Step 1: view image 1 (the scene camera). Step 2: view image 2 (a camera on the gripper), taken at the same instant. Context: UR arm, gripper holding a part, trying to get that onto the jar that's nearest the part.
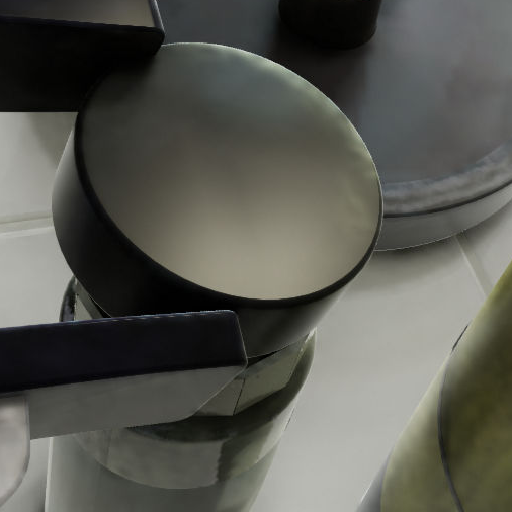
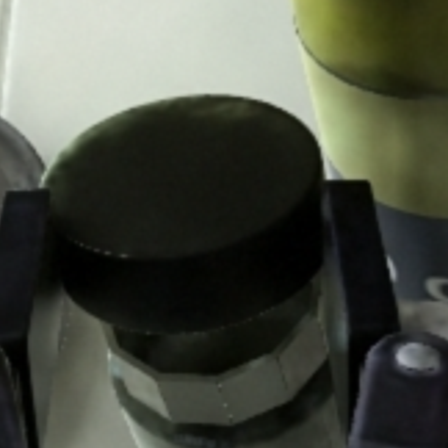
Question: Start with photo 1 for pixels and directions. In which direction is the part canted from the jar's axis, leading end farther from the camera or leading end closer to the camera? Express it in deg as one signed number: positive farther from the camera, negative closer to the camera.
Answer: -2
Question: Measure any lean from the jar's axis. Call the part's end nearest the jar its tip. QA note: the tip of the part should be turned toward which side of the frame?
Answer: Right
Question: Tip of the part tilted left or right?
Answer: Left
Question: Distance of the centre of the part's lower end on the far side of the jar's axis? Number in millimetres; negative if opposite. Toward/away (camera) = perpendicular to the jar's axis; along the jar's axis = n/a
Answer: -1
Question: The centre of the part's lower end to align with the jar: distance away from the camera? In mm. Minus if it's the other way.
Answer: 1
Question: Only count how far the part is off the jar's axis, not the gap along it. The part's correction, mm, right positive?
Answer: 2 mm
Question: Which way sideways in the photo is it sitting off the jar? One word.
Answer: left
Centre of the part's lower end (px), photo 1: [203, 223]
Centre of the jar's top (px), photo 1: [203, 270]
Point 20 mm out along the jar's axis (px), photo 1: [223, 189]
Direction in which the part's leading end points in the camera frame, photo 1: [-0.39, 0.59, 0.71]
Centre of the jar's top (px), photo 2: [209, 286]
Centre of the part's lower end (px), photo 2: [193, 243]
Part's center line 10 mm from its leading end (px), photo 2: [181, 192]
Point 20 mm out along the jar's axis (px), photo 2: [181, 204]
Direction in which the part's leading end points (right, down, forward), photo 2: [0.21, 0.85, 0.47]
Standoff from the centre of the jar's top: 13 mm
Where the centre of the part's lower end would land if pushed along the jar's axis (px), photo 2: [211, 295]
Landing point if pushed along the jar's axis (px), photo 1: [192, 274]
